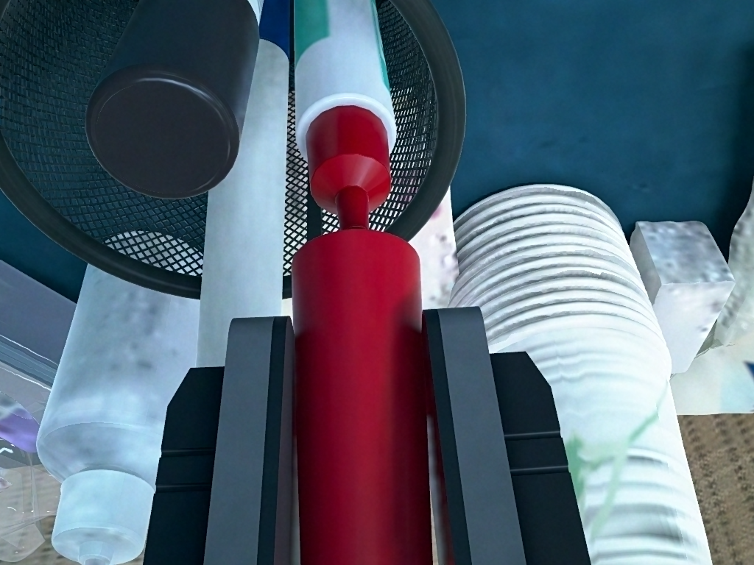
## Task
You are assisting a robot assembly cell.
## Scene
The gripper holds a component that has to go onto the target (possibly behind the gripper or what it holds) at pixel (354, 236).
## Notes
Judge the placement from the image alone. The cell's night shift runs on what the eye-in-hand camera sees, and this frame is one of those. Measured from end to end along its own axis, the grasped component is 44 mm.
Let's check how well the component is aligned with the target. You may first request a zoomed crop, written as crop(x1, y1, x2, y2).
crop(240, 150, 540, 450)
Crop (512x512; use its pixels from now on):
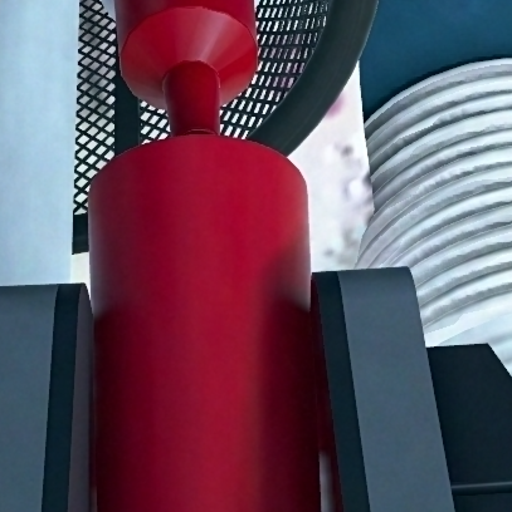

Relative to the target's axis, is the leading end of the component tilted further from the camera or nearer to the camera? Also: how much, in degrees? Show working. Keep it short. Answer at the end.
If it were straight, the component would be seen about 45° from end-on
It's seen about 57° from end-on
Its rear end leans 57 - 45 = 12° further from the camera, so its leading end points nearer to the camera
Answer: nearer, 12°

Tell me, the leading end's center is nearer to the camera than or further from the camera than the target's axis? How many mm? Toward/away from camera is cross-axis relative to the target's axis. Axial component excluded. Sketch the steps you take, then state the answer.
Leading end at x=197, y=196, target at x=196, y=146
Gap along the axis ≈ 5.7 mm
Pushed straight on, it lands at x=196, y=147
Its miss has a component of 1.3 px further from the camera
Scale that way ≈ 8.79 px/mm
Offset = 1.3 / 8.79 = 0.1 mm
Answer: further, 0.1 mm
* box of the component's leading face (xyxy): [88, 132, 307, 251]
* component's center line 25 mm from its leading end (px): x=208, y=494
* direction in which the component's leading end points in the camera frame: [-0.04, -0.85, 0.52]
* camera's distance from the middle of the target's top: 11.1 cm
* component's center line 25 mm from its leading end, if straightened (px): x=207, y=459
